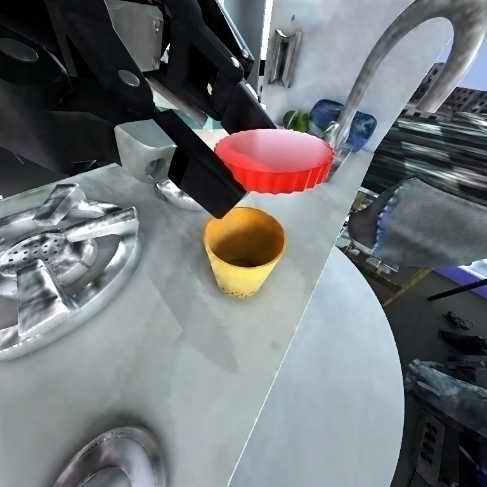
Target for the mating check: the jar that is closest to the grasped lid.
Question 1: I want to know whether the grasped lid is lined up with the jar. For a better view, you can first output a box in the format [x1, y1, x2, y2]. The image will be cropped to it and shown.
[140, 100, 350, 310]
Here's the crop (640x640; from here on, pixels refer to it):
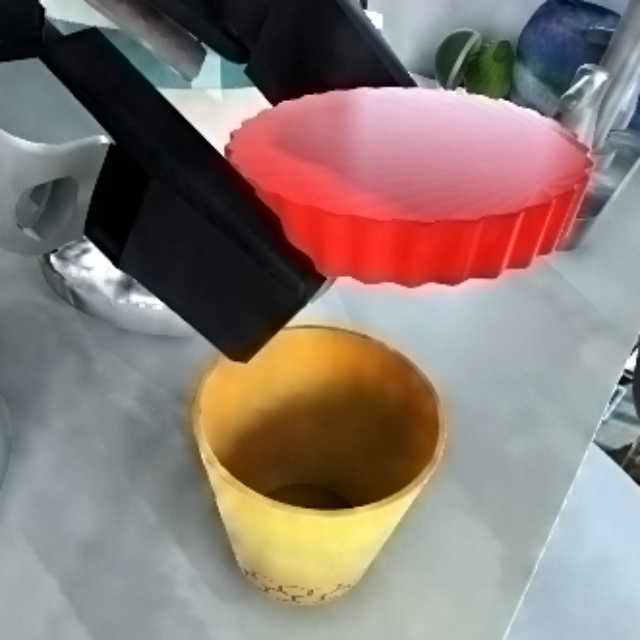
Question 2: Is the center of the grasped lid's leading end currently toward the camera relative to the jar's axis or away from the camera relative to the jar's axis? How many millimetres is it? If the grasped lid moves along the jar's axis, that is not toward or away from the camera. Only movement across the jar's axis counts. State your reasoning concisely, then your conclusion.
Lower end at x=396, y=195, jar at x=321, y=404
Gap along the axis ≈ 29.3 mm
Pushed straight on, it lands at x=365, y=343
Its miss has a component of 67.1 px away from the camera
Scale that way ≈ 3.67 px/mm
Offset = 67.1 / 3.67 = 18.3 mm
So: 18.3 mm away
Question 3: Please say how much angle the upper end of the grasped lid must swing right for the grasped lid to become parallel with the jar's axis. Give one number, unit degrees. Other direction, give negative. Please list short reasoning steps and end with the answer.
Lower end at x=396, y=195
10 mm back along its center line: x=405, y=119
If it were straight, that would be at x=412, y=120
The difference has a component of 6.5 px left
At about 7.39 px/mm, that's 6.5 / 7.39 = 0.9 mm
Its upper end leans asin(0.9 / 10) = 5° that way, so its lower end points right
So: +5
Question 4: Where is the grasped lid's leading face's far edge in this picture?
x=403, y=136
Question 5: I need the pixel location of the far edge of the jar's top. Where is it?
x=337, y=324
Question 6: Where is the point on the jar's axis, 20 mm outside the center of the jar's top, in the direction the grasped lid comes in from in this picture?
x=333, y=312
